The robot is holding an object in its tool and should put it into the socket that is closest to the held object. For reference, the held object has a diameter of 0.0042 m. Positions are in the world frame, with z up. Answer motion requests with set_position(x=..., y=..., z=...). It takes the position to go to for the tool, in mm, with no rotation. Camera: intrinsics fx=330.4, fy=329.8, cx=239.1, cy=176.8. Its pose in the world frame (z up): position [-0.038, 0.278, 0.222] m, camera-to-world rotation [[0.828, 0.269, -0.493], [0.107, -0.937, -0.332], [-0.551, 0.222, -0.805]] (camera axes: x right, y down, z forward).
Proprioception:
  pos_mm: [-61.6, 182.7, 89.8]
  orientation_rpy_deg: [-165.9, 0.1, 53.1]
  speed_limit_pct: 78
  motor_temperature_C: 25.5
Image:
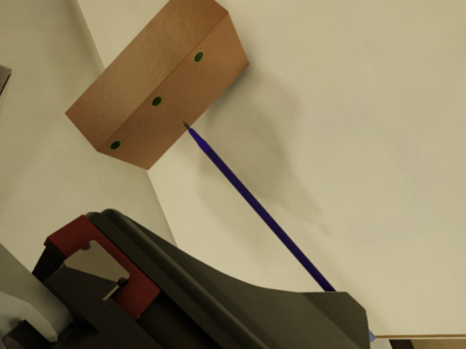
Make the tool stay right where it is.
set_position(x=-61.6, y=182.7, z=89.8)
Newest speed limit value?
78%
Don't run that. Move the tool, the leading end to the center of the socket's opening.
set_position(x=-72.1, y=191.0, z=97.2)
